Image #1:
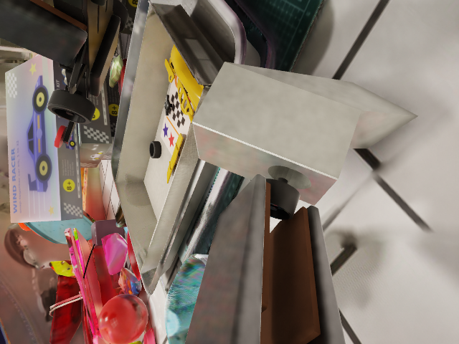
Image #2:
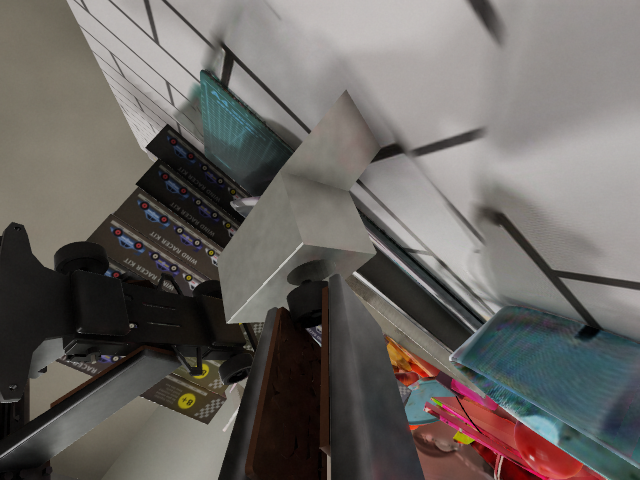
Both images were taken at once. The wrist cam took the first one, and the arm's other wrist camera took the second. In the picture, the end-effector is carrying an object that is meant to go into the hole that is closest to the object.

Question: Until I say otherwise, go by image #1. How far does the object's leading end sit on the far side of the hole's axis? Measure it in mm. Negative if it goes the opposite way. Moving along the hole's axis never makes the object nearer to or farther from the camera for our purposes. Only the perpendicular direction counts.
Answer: -2

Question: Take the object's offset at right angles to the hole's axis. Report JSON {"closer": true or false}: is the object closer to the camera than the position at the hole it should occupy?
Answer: {"closer": true}
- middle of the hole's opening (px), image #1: [289, 177]
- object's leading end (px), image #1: [283, 180]
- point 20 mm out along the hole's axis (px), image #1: [270, 224]
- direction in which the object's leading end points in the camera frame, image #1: [0.38, -0.85, 0.35]
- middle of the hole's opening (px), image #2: [311, 273]
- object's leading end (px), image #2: [306, 282]
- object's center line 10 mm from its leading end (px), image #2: [314, 309]
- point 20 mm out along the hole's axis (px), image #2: [329, 328]
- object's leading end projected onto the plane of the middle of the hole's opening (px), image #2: [304, 275]
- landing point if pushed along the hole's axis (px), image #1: [285, 174]
